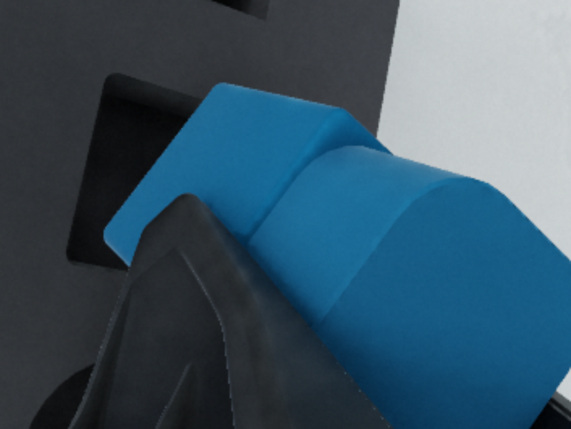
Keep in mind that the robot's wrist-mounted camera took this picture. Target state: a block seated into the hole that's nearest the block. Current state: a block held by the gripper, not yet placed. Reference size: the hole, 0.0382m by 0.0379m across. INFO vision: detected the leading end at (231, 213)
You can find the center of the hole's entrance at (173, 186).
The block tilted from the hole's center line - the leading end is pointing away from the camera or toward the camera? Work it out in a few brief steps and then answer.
Leading end at (231, 213)
50 mm back along its center line: (407, 316)
If it were straight, that would be at (455, 231)
The difference has a component of 37.3 px toward the camera
At about 6.87 px/mm, that's 37.3 / 6.87 = 5.4 mm
Its back end leans asin(5.4 / 50) = 6° that way, so its leading end points away from the camera
Answer: Away
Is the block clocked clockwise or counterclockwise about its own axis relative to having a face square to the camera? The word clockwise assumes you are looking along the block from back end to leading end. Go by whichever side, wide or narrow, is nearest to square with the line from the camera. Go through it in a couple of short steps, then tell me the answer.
Across its leading end, its midline runs from (172, 291) to (288, 137)
Square to the camera, that would run from (182, 298) to (279, 130)
So it's rolled about 8° clockwise
Answer: Clockwise
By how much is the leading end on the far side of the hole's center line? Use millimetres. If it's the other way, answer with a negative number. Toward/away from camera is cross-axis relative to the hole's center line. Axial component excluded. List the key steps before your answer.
Leading end at (231, 213), hole at (173, 186)
Gap along the axis ≈ 27.6 mm
Pushed straight in, it lands at (162, 208)
Its miss has a component of 9.7 px toward the camera
Scale that way ≈ 4.53 px/mm
Offset = 9.7 / 4.53 = 2.1 mm
Answer: -2.1
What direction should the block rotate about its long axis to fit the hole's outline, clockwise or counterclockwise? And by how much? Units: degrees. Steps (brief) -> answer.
Across its leading end, its midline runs from (172, 291) to (288, 137)
Matched to the hole, that would run from (204, 305) to (258, 120)
So it's rolled about 23° clockwise
Answer: Counterclockwise, 23 deg
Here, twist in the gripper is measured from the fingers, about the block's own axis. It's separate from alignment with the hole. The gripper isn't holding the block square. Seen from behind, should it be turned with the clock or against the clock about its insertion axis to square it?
It should be turned against the clock.
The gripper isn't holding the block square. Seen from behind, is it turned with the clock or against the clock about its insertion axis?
It's turned with the clock.
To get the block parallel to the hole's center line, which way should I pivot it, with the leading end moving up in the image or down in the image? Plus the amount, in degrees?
Down, 11 deg
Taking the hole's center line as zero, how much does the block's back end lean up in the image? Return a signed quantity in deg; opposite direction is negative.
-11
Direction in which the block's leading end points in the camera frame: [-0.34, -0.14, 0.93]
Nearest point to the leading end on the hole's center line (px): (243, 188)
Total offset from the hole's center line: 4.9 mm
